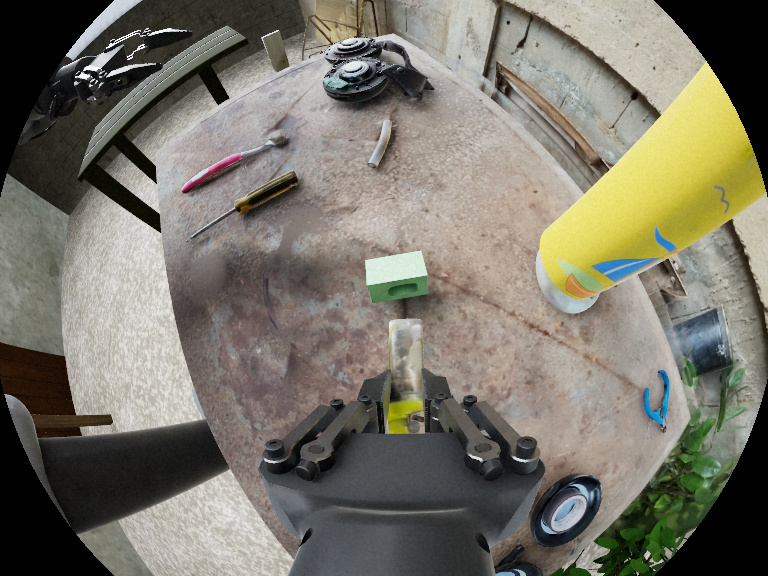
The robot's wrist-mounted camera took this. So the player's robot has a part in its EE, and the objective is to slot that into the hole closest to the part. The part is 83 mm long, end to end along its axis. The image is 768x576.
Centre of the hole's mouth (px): (403, 289)
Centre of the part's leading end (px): (405, 321)
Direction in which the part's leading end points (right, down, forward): [0.01, -0.81, 0.59]
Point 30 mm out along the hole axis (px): (408, 320)
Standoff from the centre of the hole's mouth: 30 mm
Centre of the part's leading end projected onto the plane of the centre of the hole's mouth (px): (400, 290)
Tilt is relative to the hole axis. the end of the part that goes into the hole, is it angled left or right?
right
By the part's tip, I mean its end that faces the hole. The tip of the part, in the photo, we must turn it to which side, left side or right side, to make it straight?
left
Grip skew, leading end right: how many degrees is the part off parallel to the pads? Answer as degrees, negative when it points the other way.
-0.5
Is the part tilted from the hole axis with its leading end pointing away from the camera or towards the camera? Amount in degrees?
3.3° towards
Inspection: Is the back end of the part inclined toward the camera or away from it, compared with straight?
The back end is inclined 3.3° away from the camera.
